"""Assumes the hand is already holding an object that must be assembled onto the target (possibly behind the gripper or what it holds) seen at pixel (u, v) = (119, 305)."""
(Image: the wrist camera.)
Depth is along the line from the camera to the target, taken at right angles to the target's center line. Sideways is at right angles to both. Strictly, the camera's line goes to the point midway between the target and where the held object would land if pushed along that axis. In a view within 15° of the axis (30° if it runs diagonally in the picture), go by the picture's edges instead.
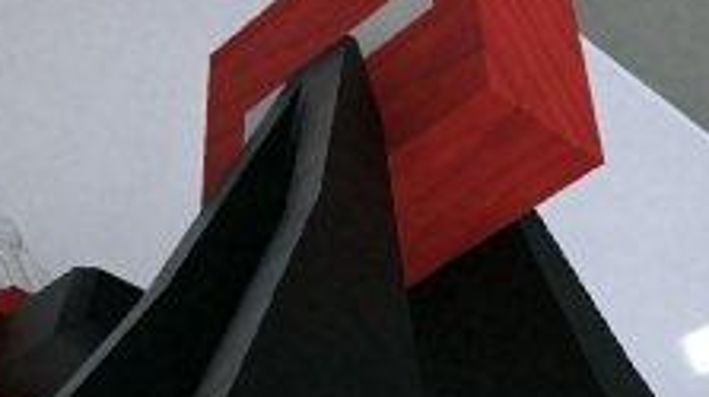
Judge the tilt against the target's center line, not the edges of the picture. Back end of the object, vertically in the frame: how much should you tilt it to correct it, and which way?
3°, down

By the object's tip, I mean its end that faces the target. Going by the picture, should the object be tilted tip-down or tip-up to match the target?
tip-up

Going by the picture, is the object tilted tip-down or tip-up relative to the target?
tip-down

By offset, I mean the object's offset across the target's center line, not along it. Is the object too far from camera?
Yes

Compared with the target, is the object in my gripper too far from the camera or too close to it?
It's too far from the camera.

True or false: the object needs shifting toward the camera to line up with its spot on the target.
True

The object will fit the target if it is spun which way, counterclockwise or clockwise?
clockwise

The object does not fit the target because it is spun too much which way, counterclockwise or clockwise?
counterclockwise

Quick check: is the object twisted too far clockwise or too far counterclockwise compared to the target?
counterclockwise

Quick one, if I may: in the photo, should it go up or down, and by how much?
Down, 2.7 mm

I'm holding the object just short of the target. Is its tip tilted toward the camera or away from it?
Toward the camera.
